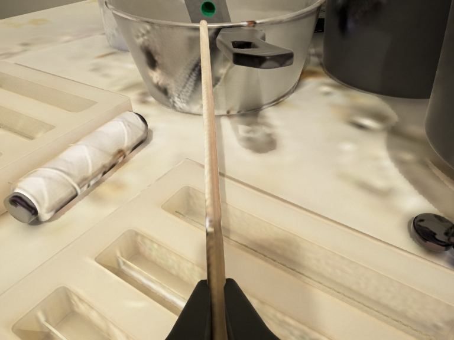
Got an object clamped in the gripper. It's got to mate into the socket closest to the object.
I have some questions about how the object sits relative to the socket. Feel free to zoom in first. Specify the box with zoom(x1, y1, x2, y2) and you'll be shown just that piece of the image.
zoom(170, 0, 270, 100)
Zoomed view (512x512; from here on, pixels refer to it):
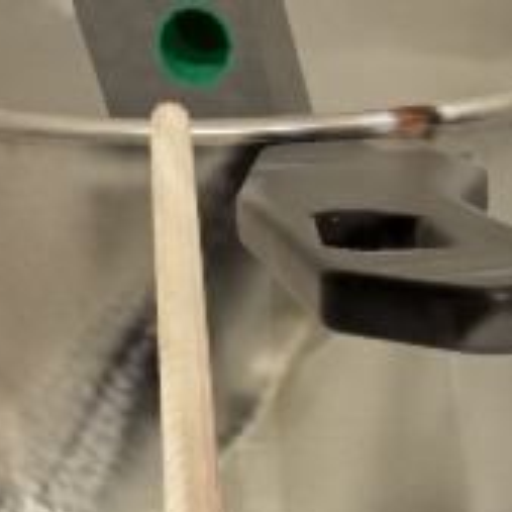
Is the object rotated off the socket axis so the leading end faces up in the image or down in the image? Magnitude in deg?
up, 4 deg
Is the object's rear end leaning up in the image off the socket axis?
no
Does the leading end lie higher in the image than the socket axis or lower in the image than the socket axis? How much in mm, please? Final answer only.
higher, 5.0 mm
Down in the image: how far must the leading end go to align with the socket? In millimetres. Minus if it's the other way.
5.0
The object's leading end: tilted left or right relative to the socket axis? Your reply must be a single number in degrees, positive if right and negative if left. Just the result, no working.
-8
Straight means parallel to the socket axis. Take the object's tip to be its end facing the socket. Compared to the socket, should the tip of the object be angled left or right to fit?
Right.
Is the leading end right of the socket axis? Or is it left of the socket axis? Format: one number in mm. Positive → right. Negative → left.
3.5
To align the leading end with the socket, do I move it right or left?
left
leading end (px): (170, 120)
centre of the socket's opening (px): (194, 45)
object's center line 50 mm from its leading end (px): (177, 284)
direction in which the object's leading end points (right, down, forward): [-0.06, -0.65, 0.75]
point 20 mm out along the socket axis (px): (179, 80)
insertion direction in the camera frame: [0.07, -0.60, 0.80]
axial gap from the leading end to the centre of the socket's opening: 58.2 mm
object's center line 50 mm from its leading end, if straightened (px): (114, 251)
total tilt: 9 deg
